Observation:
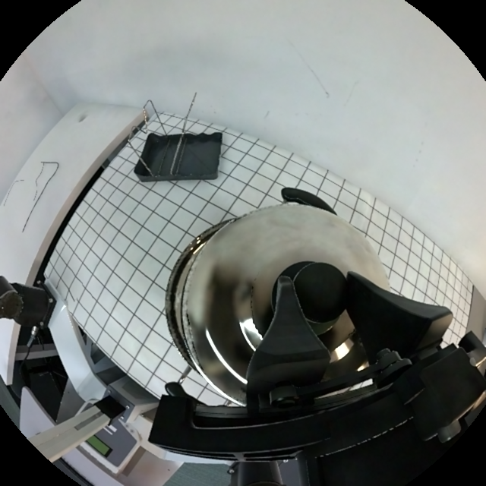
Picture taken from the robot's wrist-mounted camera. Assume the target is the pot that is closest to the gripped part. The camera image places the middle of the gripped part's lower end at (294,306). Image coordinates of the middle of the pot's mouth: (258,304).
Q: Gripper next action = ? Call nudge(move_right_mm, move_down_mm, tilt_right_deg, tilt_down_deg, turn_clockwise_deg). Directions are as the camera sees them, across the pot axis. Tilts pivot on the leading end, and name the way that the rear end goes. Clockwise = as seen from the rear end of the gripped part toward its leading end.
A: nudge(-30.0, -2.6, 1, 6, 0)

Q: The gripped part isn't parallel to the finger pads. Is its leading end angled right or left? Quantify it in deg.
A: Left, 1 deg

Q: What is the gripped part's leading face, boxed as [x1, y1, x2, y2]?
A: [181, 208, 386, 413]

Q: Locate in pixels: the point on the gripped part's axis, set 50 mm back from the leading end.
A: (310,299)

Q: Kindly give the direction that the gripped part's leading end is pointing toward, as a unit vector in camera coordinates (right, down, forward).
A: [0.02, 0.39, 0.92]

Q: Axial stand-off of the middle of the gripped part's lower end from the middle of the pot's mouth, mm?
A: Hard to tell when looking along the axis: about 37 to 62 mm. A look from the side would settle it.

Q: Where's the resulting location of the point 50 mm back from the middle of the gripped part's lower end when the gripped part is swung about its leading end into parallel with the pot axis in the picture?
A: (312,306)
